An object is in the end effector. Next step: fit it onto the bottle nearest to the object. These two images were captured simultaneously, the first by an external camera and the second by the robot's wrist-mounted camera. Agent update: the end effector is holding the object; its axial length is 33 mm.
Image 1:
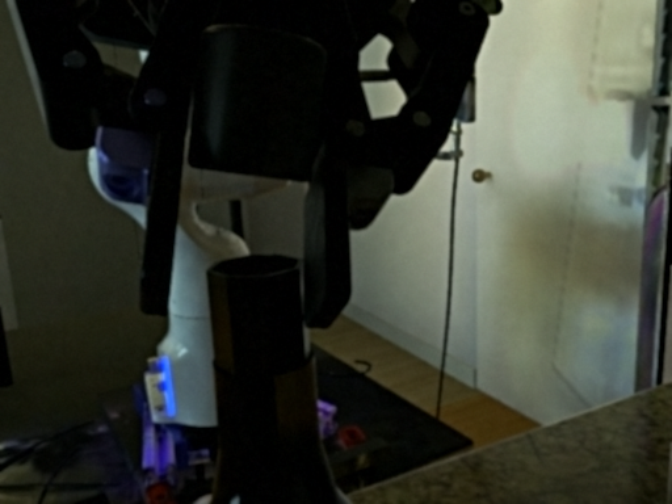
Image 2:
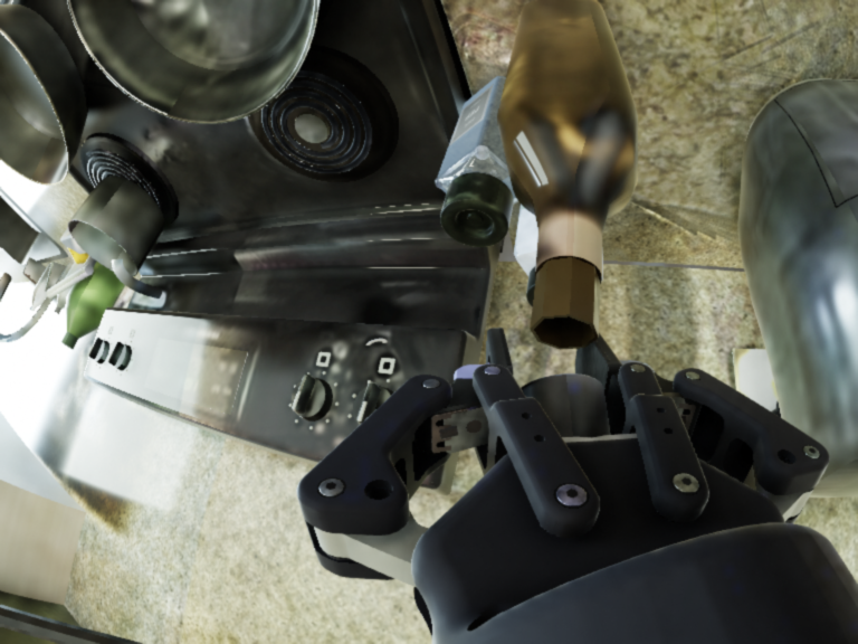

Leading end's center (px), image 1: (249, 175)
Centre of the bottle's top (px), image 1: (256, 264)
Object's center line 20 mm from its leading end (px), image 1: (258, 94)
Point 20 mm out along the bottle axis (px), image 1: (250, 187)
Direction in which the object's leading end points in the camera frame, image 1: [-0.13, 0.99, 0.11]
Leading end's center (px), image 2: (558, 392)
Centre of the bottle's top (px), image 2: (564, 333)
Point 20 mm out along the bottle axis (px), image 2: (559, 383)
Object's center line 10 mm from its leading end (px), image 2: (561, 419)
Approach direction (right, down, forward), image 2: [0.23, -0.85, 0.47]
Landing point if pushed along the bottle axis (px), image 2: (564, 333)
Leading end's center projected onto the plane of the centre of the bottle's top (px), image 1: (256, 264)
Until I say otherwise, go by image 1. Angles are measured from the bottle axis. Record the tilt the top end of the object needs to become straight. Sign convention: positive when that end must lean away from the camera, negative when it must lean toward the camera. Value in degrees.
-5°
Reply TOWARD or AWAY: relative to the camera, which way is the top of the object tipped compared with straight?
AWAY
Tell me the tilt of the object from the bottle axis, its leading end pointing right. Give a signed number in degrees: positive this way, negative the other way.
-11
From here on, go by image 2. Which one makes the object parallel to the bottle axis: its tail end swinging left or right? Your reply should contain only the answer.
Left
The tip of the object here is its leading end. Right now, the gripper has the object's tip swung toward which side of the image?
Left
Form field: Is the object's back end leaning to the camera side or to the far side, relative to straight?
The back end leans 2° to the camera side.
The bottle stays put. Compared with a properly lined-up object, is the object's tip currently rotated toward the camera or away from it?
The tip is rotated 2° away from the camera.
